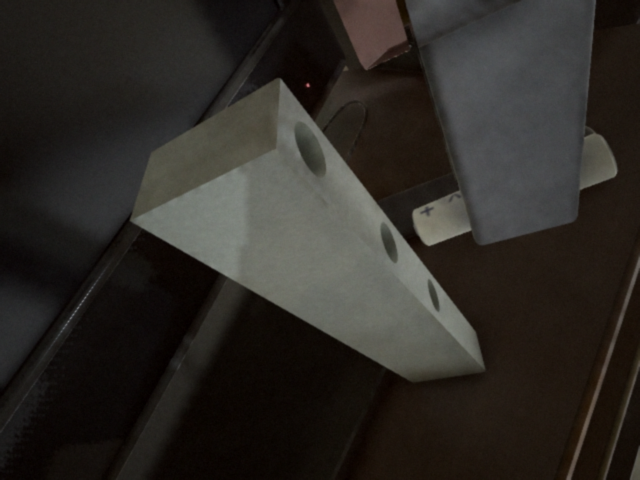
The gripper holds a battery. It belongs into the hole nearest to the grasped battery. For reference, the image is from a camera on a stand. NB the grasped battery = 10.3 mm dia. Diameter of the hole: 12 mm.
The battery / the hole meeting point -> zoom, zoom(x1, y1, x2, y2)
zoom(350, 170, 490, 310)
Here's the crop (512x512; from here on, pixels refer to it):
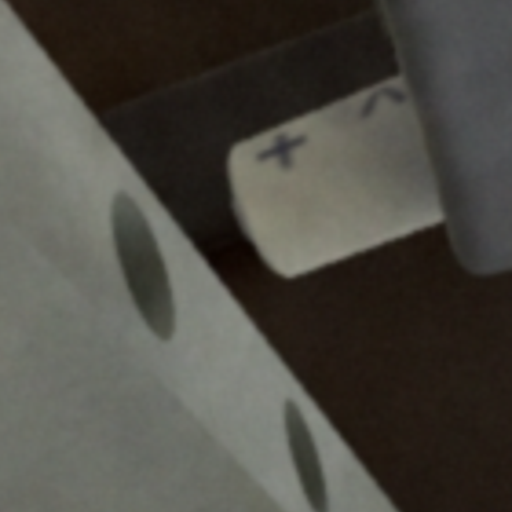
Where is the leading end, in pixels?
[243, 218]
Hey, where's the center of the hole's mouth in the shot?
[144, 265]
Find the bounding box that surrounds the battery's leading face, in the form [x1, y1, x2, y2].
[211, 155, 273, 283]
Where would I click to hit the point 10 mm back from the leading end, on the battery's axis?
[375, 166]
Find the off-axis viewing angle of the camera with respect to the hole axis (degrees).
75
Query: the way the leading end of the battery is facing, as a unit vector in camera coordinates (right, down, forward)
[-0.82, 0.36, 0.45]
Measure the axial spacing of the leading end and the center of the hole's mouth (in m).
0.0084
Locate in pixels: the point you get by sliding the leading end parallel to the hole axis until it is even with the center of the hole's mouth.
[136, 253]
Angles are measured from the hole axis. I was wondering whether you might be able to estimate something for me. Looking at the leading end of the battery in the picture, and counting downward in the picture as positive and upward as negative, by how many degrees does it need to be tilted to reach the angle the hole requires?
-4°
